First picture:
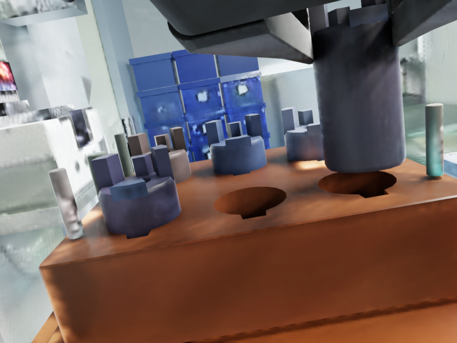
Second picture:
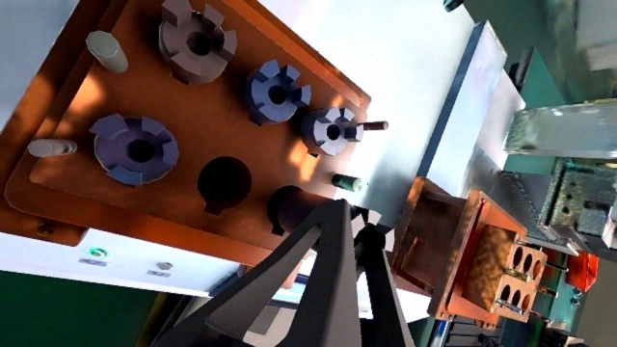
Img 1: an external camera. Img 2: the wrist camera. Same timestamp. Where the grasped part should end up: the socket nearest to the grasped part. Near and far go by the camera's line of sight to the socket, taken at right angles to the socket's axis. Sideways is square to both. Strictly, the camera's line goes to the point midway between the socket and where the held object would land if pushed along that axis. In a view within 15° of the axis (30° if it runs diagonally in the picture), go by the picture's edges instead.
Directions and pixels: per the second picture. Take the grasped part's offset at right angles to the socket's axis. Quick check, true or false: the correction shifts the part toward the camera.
True

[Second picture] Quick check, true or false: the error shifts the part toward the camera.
False

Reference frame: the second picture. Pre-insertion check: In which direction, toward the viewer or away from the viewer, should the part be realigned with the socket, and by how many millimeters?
Toward the viewer, 3.2 mm

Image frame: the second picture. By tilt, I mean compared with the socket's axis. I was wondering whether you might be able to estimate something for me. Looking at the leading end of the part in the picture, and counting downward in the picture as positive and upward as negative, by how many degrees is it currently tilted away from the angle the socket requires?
+2.4°

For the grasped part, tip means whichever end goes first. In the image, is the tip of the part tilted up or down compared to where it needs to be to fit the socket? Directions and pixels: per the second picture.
down

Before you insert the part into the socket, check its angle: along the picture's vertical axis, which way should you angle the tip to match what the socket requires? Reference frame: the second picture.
Up

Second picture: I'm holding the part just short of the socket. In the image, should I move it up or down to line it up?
down

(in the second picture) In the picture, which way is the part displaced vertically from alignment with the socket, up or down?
Up

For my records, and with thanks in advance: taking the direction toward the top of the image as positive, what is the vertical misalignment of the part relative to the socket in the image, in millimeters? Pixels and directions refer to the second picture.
+2.6 mm
